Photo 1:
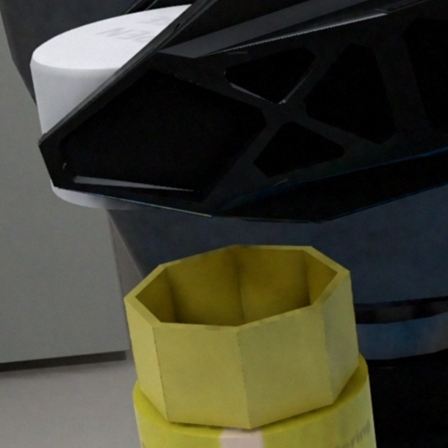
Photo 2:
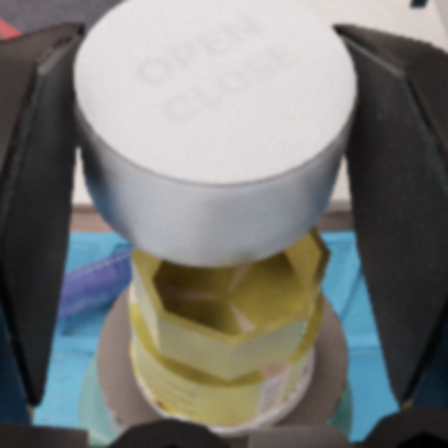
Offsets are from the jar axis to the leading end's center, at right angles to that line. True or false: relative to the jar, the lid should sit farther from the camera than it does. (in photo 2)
False
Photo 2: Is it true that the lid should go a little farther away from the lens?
No
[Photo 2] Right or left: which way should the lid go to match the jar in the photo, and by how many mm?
Right, 4.1 mm
